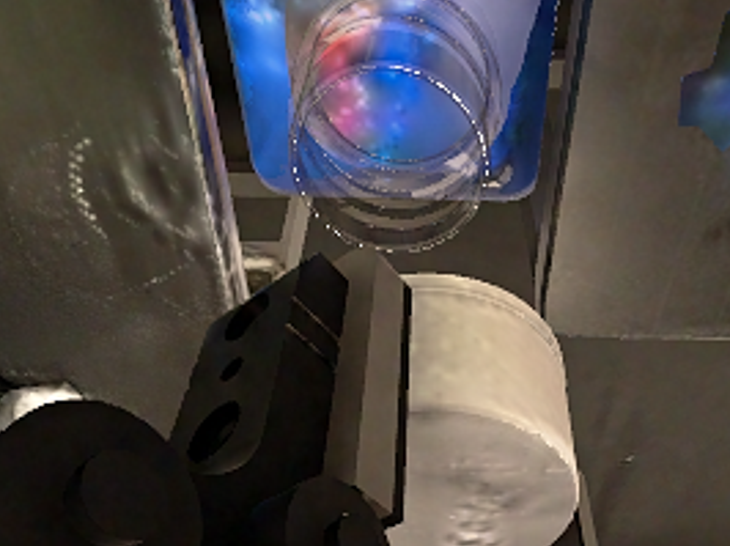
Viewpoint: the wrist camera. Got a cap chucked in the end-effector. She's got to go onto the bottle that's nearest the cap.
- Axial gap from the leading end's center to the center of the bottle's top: 32 mm
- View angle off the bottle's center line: 28°
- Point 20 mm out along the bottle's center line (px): (387, 238)
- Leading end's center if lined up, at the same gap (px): (385, 289)
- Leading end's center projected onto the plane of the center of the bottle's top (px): (426, 258)
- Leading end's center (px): (427, 382)
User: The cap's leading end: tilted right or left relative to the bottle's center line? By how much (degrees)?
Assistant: 0°
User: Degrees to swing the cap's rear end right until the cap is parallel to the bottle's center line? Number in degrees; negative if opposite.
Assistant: 0
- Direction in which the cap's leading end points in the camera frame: [-0.03, -0.73, 0.68]
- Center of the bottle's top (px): (391, 169)
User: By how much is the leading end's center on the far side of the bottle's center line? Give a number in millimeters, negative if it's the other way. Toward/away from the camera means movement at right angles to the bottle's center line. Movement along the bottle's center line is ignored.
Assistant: 17
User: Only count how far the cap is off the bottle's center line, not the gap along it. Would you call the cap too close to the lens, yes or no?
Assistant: No
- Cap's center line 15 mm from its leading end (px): (428, 460)
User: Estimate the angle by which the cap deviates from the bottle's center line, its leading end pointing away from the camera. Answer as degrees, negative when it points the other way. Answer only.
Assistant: -1
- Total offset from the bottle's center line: 18 mm
